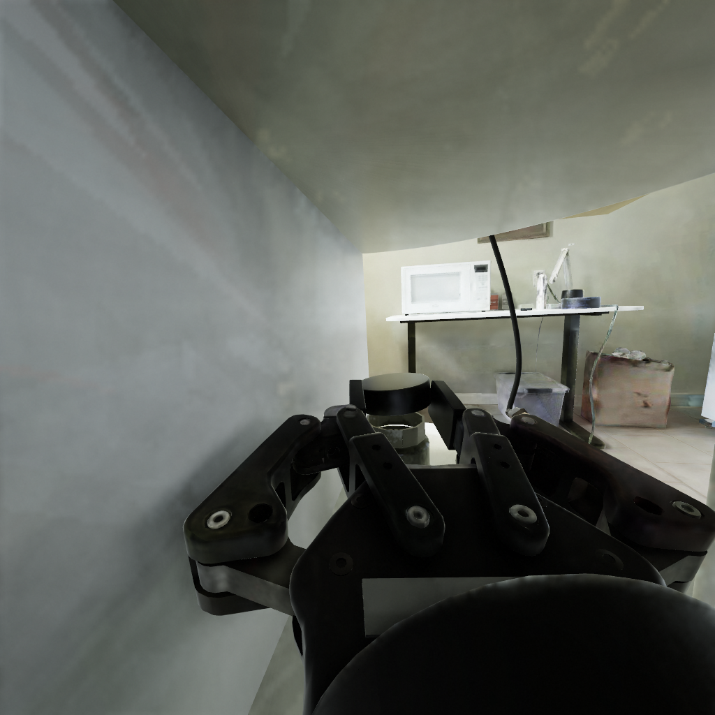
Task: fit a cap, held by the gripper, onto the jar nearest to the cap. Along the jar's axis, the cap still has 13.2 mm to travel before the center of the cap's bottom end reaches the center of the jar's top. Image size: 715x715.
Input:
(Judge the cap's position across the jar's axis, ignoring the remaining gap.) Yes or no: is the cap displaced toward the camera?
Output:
Yes
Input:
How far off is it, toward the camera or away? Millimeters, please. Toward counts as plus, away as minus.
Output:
+10 mm
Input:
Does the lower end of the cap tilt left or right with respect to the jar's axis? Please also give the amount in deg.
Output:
4° right
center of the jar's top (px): [394, 418]
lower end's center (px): [394, 403]
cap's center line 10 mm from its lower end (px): [392, 387]
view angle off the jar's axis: 69°
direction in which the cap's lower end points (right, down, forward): [0.13, 0.98, 0.14]
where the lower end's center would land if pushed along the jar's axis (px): [394, 424]
